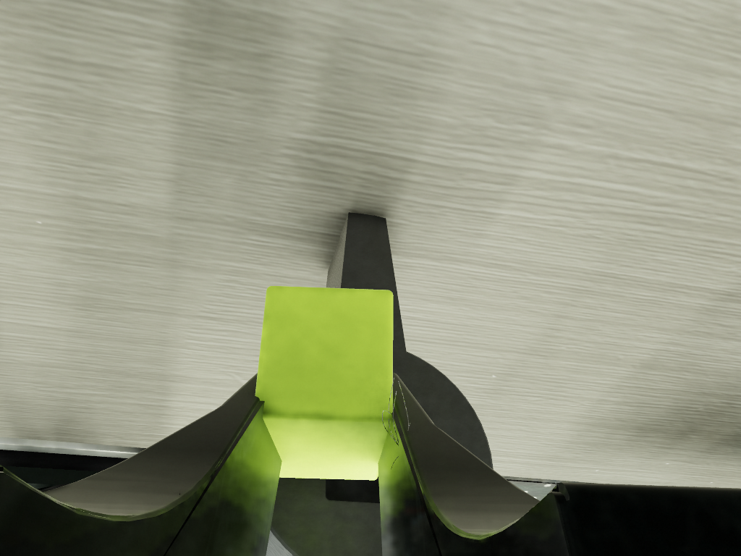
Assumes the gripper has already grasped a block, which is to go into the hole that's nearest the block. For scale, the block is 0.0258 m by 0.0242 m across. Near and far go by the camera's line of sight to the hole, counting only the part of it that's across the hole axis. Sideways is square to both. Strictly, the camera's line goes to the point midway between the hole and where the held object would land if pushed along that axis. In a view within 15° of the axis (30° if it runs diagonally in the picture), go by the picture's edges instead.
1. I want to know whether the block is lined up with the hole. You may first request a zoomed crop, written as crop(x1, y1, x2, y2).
crop(160, 186, 530, 556)
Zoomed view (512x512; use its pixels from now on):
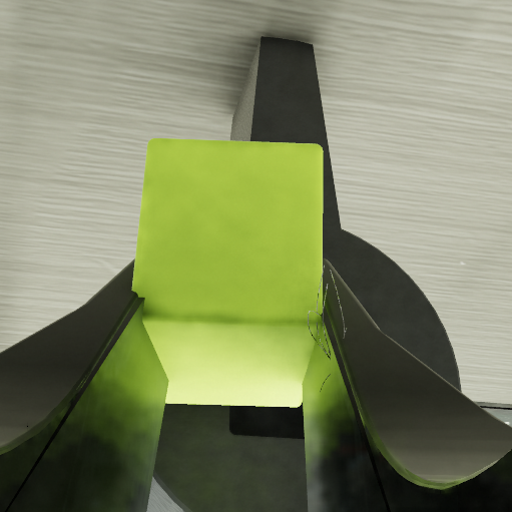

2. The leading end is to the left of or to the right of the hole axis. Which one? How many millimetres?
left, 13.7 mm

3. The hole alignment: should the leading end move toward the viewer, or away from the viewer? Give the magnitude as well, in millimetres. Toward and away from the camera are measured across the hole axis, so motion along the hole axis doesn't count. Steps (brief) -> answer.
Leading end at (235, 332), hole at (297, 366)
Gap along the axis ≈ 28.9 mm
Pushed straight in, it lands at (205, 391)
Its miss has a component of 70.1 px toward the viewer
Scale that way ≈ 4.49 px/mm
Offset = 70.1 / 4.49 = 15.6 mm
So: away, 15.6 mm

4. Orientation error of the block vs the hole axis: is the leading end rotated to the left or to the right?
right

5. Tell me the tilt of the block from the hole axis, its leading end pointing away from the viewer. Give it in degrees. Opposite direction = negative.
14

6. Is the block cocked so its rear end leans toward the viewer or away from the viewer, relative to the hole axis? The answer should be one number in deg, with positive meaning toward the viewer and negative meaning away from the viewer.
14

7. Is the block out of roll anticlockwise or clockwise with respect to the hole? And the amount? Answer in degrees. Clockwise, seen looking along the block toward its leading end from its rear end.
clockwise, 1 degree

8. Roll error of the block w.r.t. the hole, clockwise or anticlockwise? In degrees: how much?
clockwise, 1 degree
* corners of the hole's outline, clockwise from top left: (231, 294), (357, 306), (367, 443), (229, 434)
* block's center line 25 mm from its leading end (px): (233, 288)
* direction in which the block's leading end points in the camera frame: [-0.04, 0.48, 0.88]
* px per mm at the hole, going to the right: 4.7
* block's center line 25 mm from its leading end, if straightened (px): (268, 267)
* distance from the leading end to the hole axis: 20.7 mm
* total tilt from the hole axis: 15 degrees
